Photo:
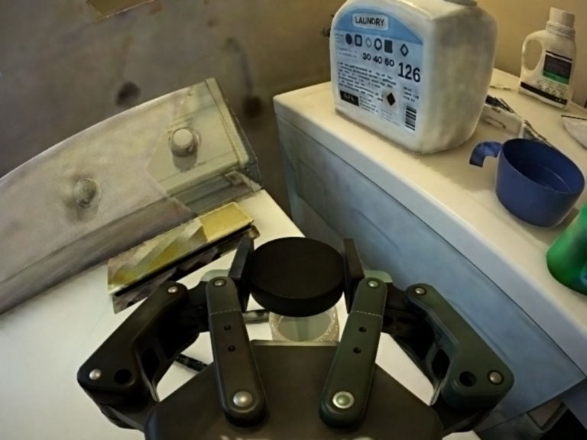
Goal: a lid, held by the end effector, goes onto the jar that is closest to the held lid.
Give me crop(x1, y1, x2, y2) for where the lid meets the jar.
crop(200, 220, 390, 410)
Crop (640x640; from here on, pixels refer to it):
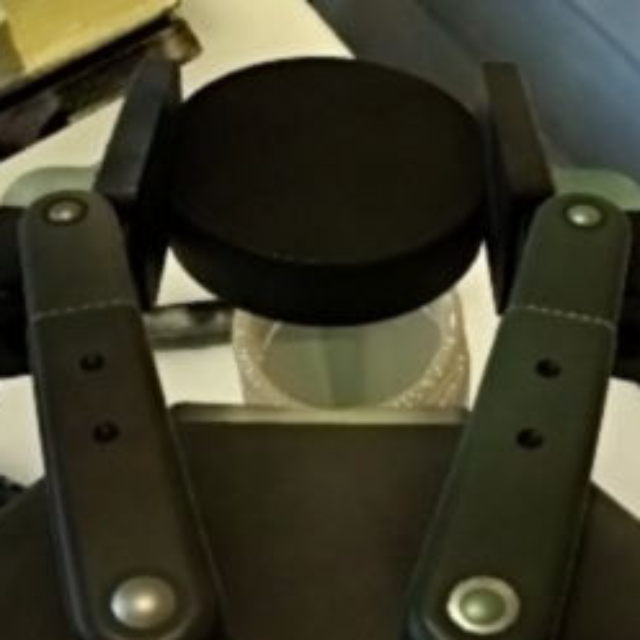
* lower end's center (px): (323, 209)
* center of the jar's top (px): (345, 321)
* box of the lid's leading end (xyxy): [162, 115, 485, 328]
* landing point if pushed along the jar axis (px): (346, 321)
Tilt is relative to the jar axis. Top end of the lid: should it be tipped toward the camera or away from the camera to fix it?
toward
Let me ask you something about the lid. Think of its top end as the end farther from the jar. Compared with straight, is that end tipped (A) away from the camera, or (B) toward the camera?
A
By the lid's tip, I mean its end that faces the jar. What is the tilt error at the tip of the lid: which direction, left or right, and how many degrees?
Left, 9°
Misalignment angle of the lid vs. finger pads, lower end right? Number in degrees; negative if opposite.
-1
